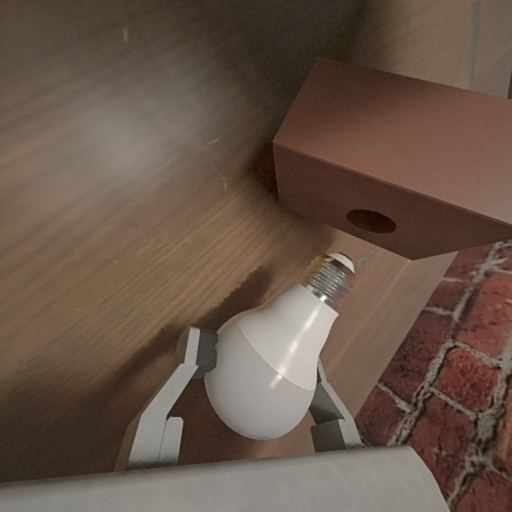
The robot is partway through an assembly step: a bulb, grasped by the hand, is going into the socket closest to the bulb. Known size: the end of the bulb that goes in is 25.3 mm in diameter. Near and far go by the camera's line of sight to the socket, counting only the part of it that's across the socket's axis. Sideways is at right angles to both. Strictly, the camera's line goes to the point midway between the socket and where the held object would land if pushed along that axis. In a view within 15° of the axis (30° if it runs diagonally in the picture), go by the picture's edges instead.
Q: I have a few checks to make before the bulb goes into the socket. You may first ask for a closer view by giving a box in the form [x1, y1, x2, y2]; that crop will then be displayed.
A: [210, 160, 490, 440]
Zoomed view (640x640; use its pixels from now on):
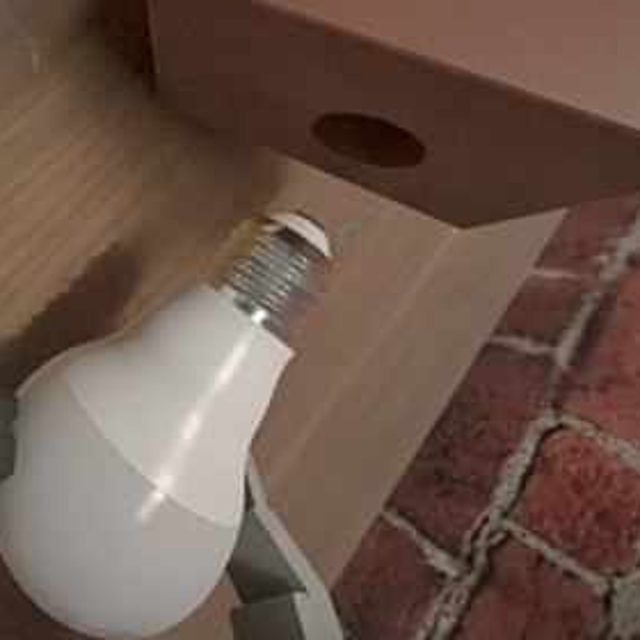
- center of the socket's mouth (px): (364, 141)
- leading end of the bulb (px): (310, 218)
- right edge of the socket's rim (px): (424, 160)
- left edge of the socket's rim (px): (311, 124)
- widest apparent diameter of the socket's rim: 119 px
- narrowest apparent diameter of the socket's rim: 47 px
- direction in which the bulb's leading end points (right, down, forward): [0.62, -0.79, -0.01]
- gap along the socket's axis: 24.3 mm
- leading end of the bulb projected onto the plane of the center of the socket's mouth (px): (353, 130)

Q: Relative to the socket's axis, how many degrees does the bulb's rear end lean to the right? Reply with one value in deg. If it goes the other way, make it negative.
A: -11

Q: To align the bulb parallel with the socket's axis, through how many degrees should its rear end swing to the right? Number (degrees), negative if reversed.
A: 11

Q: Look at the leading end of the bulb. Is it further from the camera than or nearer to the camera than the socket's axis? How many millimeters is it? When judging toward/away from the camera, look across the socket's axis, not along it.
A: nearer, 4.0 mm

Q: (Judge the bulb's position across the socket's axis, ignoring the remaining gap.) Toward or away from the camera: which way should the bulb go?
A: Away from the camera

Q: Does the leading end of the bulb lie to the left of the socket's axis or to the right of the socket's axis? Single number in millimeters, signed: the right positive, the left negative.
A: -3.5
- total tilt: 11 degrees
